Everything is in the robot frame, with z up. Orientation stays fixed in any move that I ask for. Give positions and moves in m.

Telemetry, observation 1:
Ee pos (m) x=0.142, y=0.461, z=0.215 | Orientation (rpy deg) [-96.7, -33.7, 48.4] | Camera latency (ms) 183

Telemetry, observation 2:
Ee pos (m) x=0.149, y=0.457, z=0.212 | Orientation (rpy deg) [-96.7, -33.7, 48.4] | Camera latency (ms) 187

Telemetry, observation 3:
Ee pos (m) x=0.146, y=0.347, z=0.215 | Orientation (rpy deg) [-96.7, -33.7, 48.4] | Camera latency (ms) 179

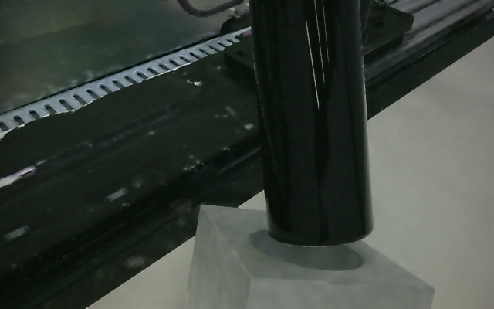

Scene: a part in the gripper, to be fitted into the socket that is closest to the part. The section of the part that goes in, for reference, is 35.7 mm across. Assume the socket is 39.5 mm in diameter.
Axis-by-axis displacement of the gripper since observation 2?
x=-0.003, y=-0.110, z=0.003
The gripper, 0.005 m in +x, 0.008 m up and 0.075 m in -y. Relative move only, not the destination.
x=0.005, y=-0.075, z=0.008
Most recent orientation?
[-96.7, -33.7, 48.4]
